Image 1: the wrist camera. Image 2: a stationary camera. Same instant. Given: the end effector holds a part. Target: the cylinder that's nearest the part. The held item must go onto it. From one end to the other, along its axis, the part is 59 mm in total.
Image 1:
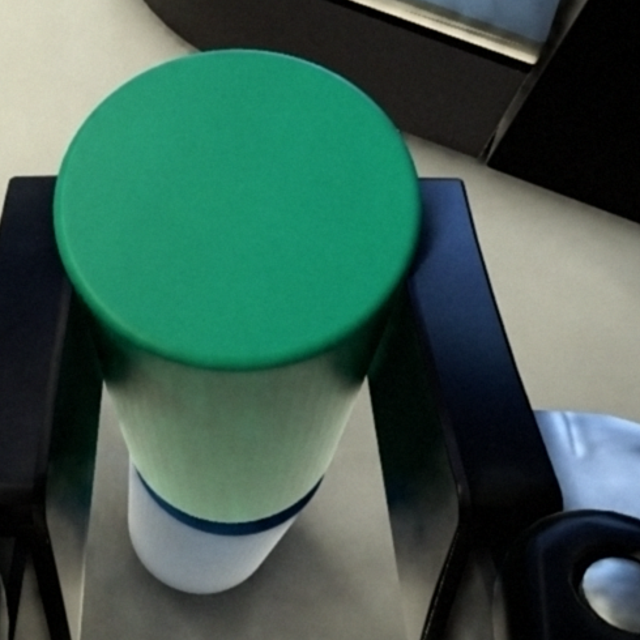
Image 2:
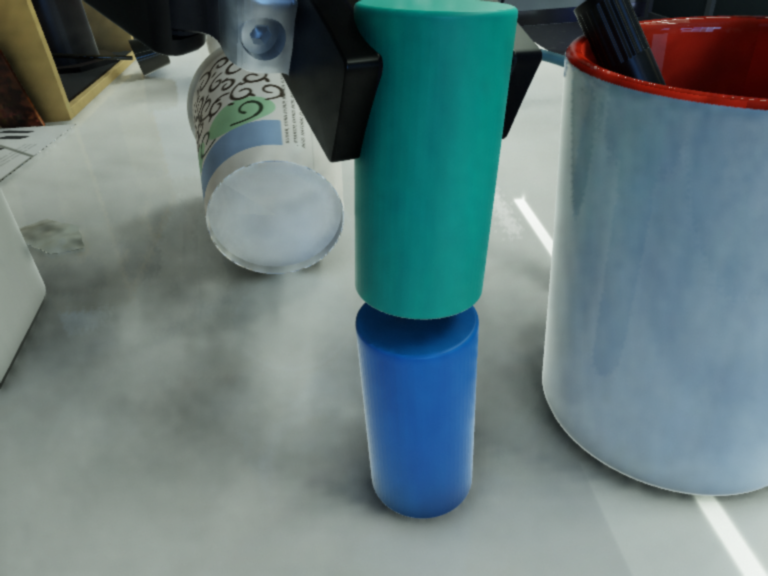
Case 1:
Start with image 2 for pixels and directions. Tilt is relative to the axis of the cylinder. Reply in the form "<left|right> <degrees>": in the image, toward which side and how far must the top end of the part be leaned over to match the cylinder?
left 4
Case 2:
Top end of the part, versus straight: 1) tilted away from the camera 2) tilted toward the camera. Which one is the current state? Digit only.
1
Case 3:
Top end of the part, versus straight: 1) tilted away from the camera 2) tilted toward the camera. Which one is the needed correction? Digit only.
2
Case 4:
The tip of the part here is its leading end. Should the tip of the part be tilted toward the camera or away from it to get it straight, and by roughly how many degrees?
Away from the camera, 3°
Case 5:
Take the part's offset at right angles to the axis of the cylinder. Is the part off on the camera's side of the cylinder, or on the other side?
the other side
